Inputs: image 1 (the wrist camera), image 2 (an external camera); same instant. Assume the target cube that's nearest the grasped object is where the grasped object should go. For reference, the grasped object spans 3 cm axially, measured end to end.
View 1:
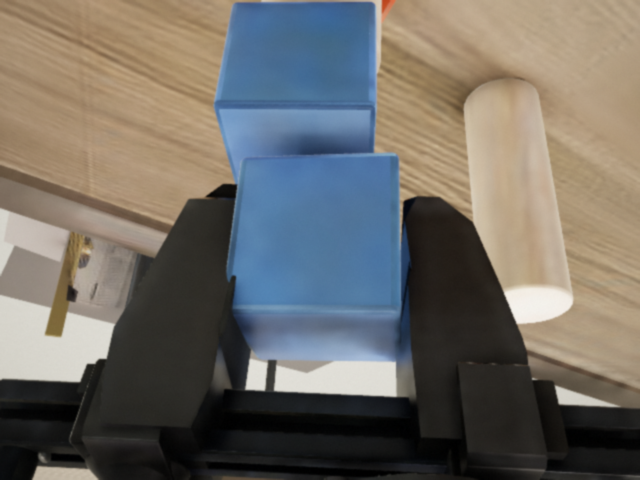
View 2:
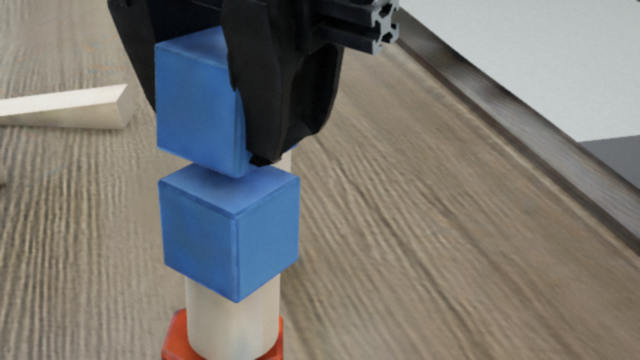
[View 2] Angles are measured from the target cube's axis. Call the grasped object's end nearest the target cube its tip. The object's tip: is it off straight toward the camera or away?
Toward, by 2.4°.
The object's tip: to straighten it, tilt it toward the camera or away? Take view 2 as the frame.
Away, by 2.4°.
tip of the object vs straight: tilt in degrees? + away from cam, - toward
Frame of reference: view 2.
-2.4°
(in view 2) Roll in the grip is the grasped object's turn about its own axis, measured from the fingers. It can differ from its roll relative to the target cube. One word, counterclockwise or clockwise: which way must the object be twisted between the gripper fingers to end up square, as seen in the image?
clockwise
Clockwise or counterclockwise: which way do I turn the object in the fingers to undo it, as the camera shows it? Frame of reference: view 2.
clockwise
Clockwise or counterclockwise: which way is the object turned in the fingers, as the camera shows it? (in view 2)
counterclockwise
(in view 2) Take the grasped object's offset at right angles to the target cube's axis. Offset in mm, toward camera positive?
-8 mm
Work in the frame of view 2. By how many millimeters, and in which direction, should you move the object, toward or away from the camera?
8 mm toward the camera
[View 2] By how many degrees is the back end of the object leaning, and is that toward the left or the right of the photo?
2.9°, toward the right.
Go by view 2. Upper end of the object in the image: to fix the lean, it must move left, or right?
left
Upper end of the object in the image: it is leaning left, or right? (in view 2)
right
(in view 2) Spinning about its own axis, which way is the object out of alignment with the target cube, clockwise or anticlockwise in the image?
It's out anticlockwise.
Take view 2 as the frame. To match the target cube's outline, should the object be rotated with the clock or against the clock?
with
